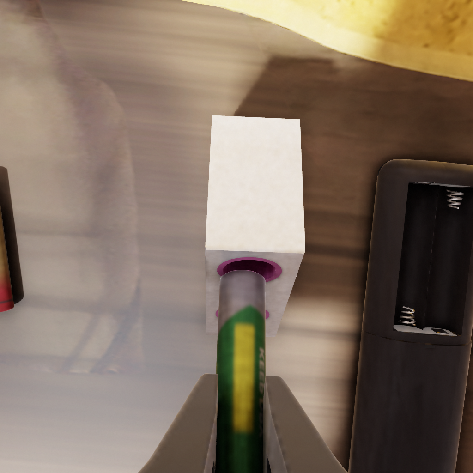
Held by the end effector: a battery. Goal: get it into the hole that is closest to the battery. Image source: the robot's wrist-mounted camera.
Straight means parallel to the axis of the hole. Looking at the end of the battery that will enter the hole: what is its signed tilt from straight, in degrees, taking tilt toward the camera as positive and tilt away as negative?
-2.3°
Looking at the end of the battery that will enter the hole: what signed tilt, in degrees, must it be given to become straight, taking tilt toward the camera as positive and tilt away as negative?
2.3°
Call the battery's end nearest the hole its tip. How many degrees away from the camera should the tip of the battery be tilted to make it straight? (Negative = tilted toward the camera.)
-2.3°
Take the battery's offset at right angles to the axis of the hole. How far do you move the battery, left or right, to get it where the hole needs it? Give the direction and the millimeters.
1.5 mm right
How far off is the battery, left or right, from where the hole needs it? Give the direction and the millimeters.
1.5 mm left
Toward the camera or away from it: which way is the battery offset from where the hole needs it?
Away
